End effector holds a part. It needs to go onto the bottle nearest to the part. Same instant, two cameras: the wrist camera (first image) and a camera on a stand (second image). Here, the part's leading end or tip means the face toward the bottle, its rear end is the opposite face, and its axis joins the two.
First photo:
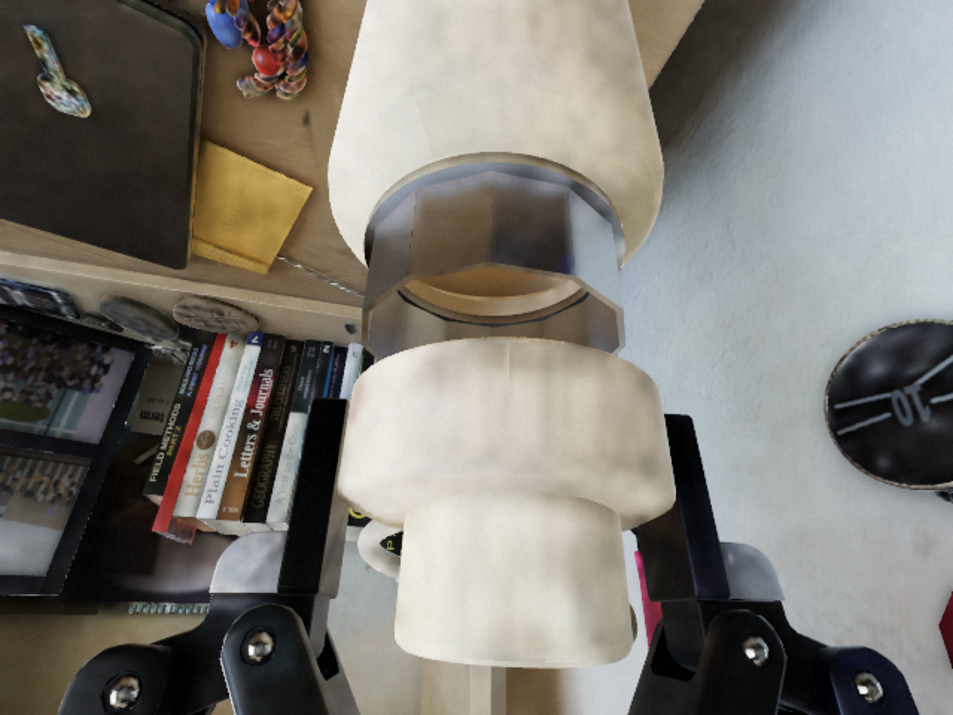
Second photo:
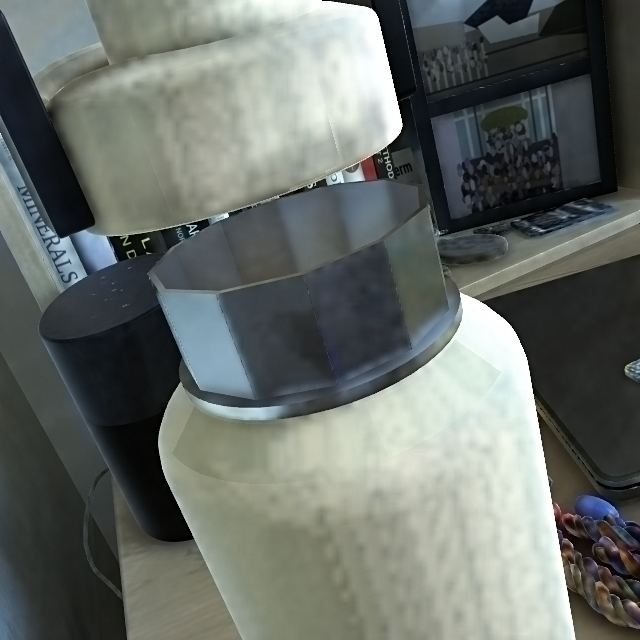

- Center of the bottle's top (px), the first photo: (491, 345)
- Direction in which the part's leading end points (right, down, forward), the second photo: [0.28, 0.88, 0.39]
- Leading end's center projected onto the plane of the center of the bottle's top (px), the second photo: (263, 232)
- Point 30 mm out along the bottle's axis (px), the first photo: (490, 468)
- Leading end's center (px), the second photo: (243, 174)
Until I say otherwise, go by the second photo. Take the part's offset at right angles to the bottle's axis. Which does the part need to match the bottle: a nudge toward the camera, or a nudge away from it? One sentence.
It needs a nudge toward the camera.
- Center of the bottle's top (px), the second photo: (286, 229)
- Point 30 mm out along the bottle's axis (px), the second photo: (242, 91)
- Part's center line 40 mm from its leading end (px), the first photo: (502, 593)
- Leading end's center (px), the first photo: (503, 406)
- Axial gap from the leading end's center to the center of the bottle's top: 13.7 mm
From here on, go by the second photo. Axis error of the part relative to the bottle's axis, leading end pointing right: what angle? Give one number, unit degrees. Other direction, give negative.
0
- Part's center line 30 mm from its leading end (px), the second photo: (194, 27)
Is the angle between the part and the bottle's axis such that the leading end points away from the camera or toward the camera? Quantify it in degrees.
Toward, 1°
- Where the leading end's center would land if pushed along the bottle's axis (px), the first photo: (503, 355)
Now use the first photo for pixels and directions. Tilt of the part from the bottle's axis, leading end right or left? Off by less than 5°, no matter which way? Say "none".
none
